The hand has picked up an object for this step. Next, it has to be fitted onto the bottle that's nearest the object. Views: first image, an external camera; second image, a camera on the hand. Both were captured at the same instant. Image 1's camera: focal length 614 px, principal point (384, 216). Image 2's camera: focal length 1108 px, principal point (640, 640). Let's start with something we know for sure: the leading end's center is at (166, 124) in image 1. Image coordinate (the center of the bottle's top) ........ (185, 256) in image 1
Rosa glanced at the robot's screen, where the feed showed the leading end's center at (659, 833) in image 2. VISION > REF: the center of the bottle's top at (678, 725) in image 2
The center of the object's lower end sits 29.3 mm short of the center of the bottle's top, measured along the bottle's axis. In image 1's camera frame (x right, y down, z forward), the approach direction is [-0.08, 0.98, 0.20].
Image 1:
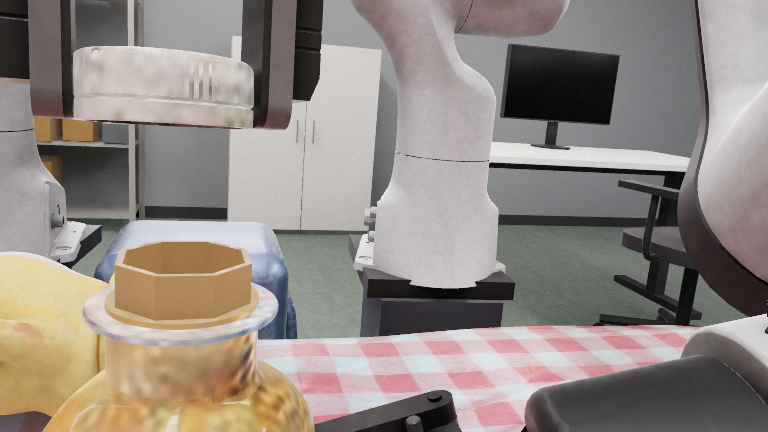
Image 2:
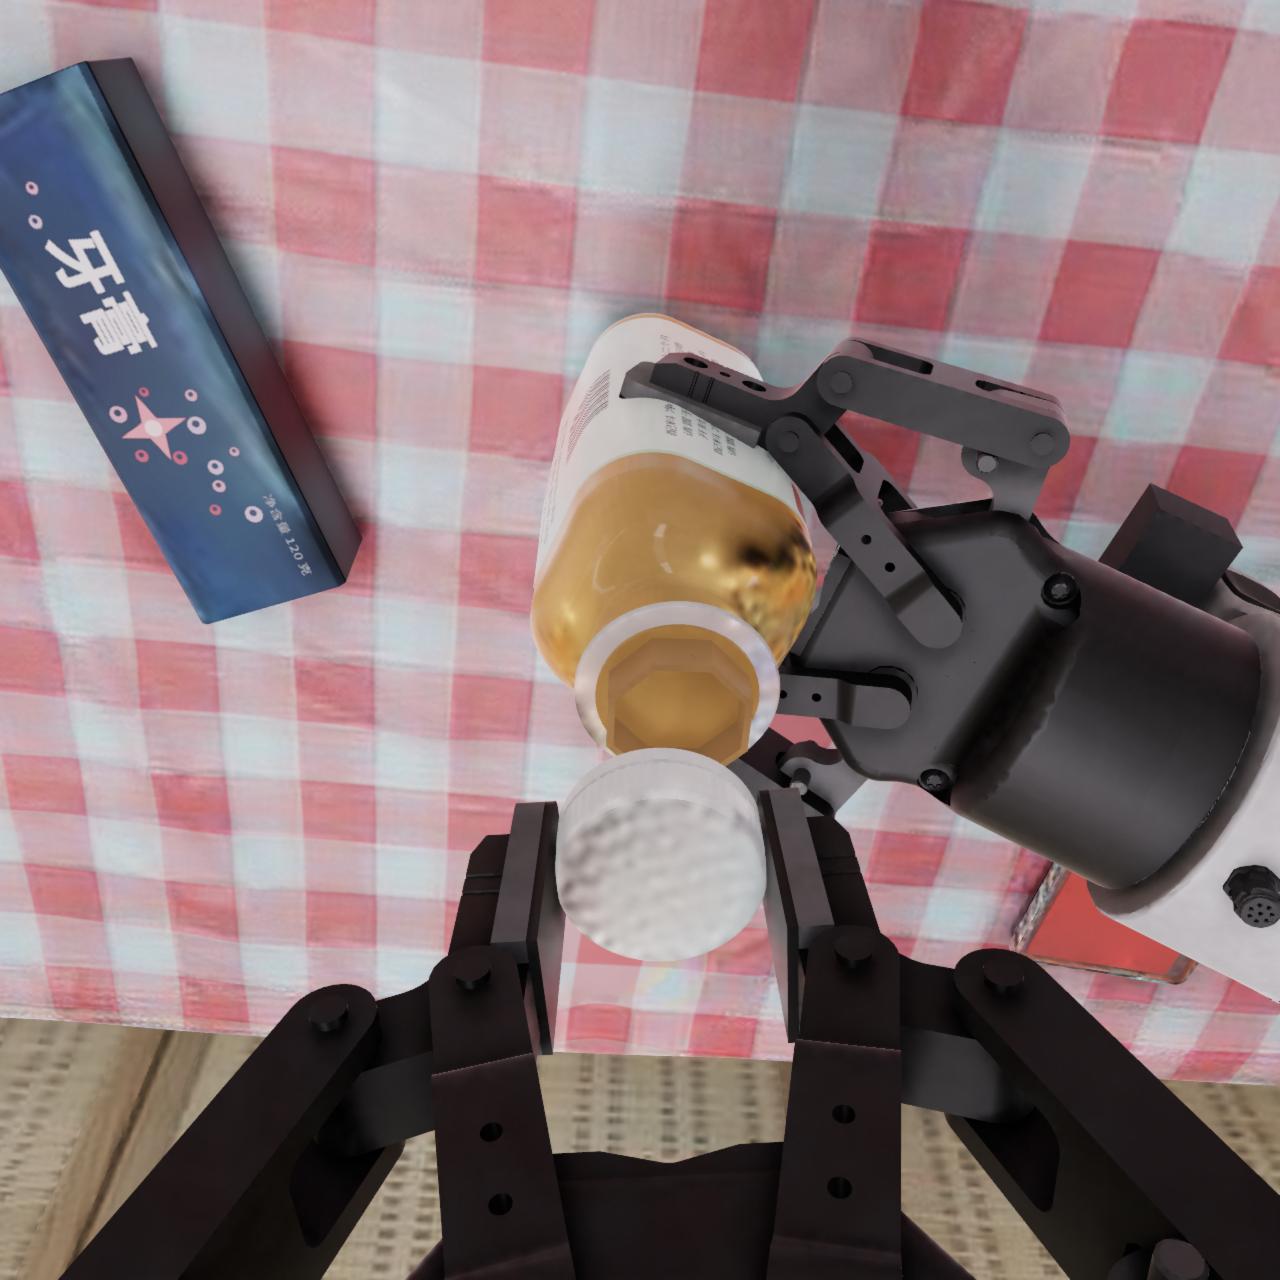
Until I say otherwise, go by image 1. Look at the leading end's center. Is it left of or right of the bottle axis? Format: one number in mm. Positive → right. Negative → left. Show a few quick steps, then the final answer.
Leading end at (166, 124), bottle at (185, 256)
Gap along the axis ≈ 29.3 mm
Pushed straight on, it lands at (165, 259)
Its miss has a component of 19.7 px left
Scale that way ≈ 4.76 px/mm
Offset = 19.7 / 4.76 = 4.1 mm
Answer: -4.1

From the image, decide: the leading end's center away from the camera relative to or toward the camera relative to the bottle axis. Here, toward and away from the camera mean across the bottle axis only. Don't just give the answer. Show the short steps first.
Image 1: leading end at (166, 124), bottle at (185, 256)
Image 2: leading end at (659, 833), bottle at (678, 725)
Let g be the gap along the axis, d the offset away from image 1's camera, and s the offset to the right in image 1
s ≈ -4.1 mm
In image 1 it looks 27.5 mm out along the axis: 0.96 g + 0.28 d = 27.5
In image 2 it looks 18.7 mm out along the axis: 0.59 g - 0.8 d + 0.08 s = 18.7
Solving: g = 29.3 mm, d = -2.2 mm
Answer: toward

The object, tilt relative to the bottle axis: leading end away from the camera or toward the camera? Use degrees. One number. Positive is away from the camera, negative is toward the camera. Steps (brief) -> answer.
If it were straight, the object would be seen about 85° from end-on
It's seen about 91° from end-on
Its tail end leans 91 - 85 = 6° away from the camera, so its leading end points toward the camera
Answer: -6

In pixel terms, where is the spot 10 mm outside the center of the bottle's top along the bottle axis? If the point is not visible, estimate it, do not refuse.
(185, 212)

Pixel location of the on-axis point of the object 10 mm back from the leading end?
(166, 76)

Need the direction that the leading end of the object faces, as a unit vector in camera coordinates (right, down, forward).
[-0.05, 0.99, 0.11]

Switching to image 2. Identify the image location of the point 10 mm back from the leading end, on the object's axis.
(660, 869)

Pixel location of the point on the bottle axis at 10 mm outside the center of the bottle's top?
(680, 757)

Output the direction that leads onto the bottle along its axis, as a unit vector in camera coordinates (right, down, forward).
[0.00, -0.53, 0.85]

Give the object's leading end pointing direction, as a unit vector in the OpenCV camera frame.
[-0.01, -0.44, 0.90]

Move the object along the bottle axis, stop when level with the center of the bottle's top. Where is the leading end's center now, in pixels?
(657, 733)

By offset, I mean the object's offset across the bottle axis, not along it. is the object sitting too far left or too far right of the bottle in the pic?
too far left
